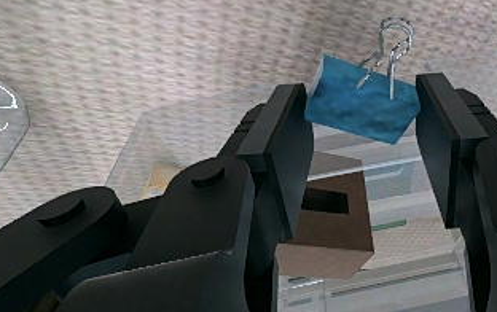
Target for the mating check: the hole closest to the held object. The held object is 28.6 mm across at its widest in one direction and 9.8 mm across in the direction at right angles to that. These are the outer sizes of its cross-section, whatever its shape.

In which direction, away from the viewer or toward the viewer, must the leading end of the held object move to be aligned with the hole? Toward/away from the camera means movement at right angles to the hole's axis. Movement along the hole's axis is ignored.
away

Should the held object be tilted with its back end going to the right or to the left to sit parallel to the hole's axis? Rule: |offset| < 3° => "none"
none

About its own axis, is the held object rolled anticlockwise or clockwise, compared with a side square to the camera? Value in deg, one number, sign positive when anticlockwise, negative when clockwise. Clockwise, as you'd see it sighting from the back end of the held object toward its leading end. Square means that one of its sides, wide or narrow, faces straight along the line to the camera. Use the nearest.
+20
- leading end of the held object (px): (350, 123)
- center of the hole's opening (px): (317, 199)
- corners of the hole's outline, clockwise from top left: (285, 183), (347, 193), (349, 215), (284, 206)
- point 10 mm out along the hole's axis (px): (324, 187)
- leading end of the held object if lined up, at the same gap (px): (377, 97)
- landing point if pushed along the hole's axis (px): (291, 230)
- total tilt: 1°
